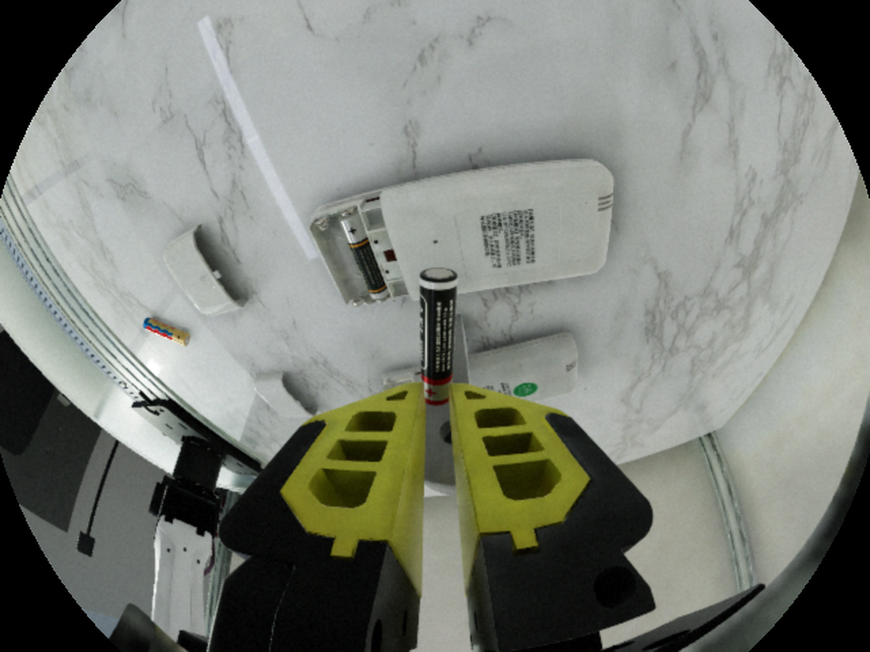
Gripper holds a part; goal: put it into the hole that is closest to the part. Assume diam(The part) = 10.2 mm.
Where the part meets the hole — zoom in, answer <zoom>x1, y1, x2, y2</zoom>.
<zoom>320, 250, 540, 470</zoom>
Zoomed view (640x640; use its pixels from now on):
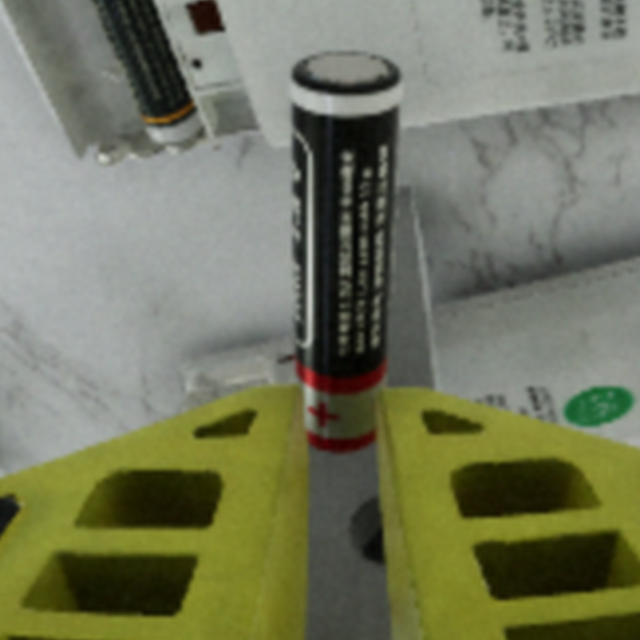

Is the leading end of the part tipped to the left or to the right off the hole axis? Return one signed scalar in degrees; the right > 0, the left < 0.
-16

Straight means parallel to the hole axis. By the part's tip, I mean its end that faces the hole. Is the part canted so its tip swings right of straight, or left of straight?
Left

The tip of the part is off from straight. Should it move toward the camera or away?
away

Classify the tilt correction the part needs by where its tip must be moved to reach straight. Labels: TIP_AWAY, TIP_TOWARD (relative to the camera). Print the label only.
TIP_AWAY

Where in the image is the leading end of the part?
(339, 432)

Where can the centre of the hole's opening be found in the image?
(387, 528)

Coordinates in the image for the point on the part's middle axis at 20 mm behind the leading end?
(342, 291)

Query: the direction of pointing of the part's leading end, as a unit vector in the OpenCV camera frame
[-0.01, 0.87, 0.50]

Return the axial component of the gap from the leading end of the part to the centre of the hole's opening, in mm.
28.2

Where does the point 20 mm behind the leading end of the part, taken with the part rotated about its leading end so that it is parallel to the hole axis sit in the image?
(298, 328)

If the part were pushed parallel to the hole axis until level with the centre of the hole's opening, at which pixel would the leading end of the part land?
(380, 533)
